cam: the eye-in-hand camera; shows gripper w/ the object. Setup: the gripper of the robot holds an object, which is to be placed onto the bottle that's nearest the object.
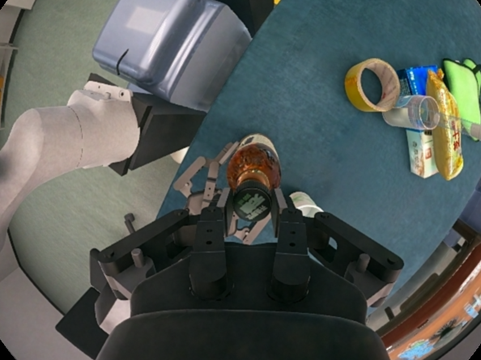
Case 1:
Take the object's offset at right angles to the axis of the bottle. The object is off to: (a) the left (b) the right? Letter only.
b
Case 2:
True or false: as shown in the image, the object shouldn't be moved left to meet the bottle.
False
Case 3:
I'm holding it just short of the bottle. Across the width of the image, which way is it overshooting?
To the right.
